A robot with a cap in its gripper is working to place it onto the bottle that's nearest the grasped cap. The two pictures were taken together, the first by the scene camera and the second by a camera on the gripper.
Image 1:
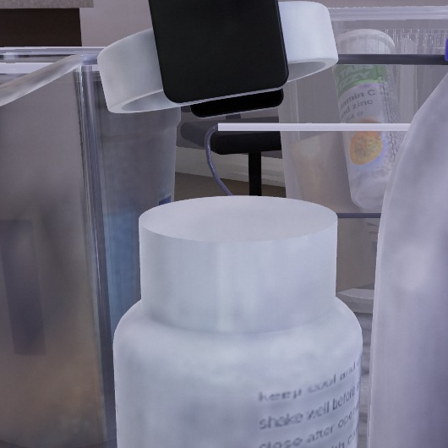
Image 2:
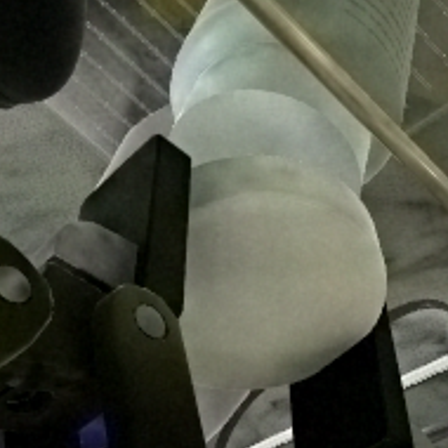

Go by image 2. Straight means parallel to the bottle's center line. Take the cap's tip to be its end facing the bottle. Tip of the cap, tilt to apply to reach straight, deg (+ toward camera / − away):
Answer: 5°
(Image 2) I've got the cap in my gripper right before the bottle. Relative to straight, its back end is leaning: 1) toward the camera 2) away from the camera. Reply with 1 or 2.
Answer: 1
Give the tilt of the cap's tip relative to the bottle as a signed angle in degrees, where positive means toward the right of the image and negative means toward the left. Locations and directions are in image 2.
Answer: -15°
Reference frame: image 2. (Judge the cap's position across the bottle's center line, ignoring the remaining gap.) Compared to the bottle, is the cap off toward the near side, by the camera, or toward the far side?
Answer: Toward the near side, 1.2 mm.
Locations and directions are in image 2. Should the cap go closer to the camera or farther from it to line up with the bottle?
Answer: Farther
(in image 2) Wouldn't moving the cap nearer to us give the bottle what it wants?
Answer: No
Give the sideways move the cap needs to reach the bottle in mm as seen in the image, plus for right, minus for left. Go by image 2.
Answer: -2.4 mm
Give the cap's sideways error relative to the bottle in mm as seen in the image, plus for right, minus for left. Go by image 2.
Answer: +2.4 mm
